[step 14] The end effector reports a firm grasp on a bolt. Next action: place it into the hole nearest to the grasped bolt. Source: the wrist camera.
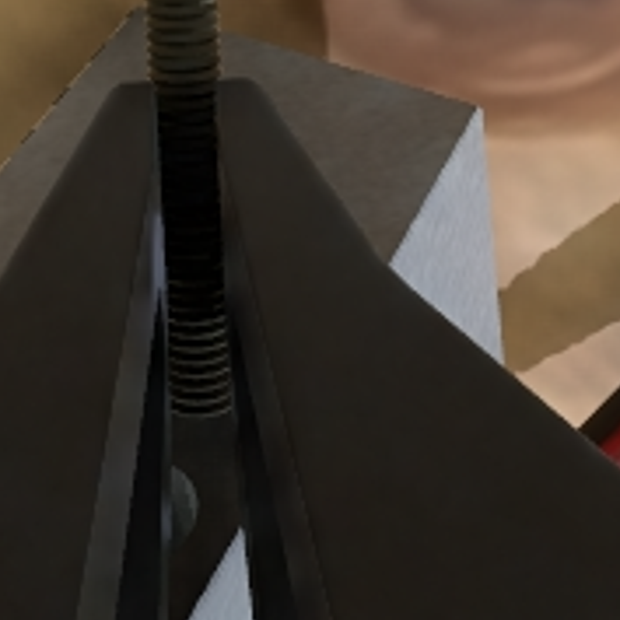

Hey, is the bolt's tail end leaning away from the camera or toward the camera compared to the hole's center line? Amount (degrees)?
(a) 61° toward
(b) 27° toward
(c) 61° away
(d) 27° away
d

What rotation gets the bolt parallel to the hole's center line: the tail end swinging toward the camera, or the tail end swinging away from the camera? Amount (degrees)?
toward, 27°
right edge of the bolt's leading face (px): [238, 397]
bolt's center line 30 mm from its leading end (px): [181, 13]

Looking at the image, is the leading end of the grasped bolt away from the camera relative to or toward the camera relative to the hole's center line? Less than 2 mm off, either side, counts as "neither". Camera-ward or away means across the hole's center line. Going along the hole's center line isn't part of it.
away
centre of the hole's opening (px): [144, 511]
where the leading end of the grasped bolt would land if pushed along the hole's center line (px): [205, 422]
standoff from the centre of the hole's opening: 2.6 mm
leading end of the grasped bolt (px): [200, 402]
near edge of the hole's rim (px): [157, 561]

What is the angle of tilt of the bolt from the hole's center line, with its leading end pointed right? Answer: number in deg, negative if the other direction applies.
-12

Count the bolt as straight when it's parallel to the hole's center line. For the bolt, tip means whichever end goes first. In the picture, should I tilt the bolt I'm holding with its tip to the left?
No
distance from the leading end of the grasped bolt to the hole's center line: 8.2 mm
